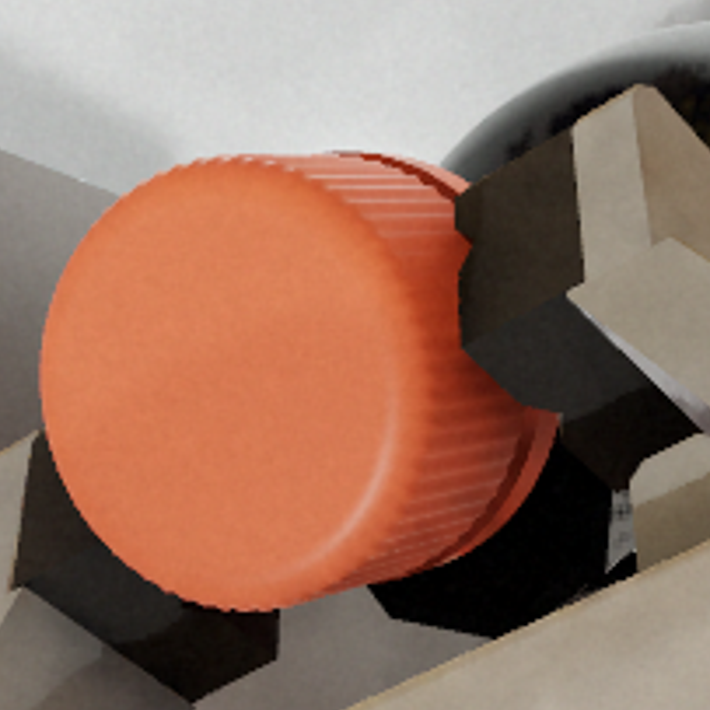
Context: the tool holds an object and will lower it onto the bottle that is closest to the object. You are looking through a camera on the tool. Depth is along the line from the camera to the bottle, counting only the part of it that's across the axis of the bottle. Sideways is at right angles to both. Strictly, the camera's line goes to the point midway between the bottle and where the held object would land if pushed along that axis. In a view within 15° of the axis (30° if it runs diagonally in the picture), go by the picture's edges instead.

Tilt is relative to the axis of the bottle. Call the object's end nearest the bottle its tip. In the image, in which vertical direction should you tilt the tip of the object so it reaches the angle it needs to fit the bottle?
Up
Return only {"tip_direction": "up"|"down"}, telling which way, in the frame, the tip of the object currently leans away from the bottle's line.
{"tip_direction": "down"}
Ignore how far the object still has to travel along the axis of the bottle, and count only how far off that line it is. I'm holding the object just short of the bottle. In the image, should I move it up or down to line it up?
down
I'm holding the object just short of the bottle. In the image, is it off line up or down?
up
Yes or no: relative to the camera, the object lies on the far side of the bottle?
Yes
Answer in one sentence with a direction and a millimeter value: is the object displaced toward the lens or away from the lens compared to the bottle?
It is displaced 1.3 mm away from the lens.
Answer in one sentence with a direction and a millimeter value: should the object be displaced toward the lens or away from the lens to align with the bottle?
It should be displaced 1.3 mm toward the lens.
